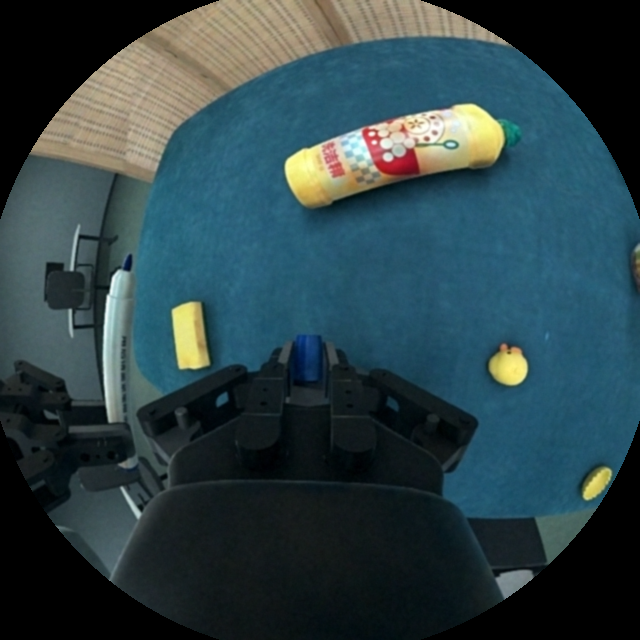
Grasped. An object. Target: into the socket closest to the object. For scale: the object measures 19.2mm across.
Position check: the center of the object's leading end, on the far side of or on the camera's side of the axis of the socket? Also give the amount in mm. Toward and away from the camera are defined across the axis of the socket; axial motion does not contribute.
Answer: 12.3 mm to the camera's side

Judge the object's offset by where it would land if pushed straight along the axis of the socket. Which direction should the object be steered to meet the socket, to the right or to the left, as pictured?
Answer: It should be steered to the left.

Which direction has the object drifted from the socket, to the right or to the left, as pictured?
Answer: It has drifted to the right.

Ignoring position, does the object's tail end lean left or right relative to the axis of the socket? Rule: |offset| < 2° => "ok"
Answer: Left

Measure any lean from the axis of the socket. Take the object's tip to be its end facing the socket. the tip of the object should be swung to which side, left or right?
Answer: left

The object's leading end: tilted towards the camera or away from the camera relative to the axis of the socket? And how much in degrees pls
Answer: 14° towards

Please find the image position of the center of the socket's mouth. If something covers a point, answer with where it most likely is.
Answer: (306,376)

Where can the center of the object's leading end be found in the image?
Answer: (308,378)

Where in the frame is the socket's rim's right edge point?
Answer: (320,379)

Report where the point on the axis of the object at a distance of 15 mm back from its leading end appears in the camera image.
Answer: (308,356)

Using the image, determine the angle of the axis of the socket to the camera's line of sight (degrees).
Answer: 66

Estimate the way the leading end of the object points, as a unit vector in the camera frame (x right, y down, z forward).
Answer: [-0.02, 1.00, -0.08]

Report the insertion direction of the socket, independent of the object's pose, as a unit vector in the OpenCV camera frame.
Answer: [-0.24, 0.96, 0.16]

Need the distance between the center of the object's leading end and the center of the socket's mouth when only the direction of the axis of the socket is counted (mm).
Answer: 4.1

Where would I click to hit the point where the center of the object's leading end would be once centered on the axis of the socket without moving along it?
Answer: (308,371)

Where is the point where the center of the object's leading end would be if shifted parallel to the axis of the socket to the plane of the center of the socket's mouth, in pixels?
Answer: (306,383)

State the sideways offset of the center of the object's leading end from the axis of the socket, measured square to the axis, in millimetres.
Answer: 12.4
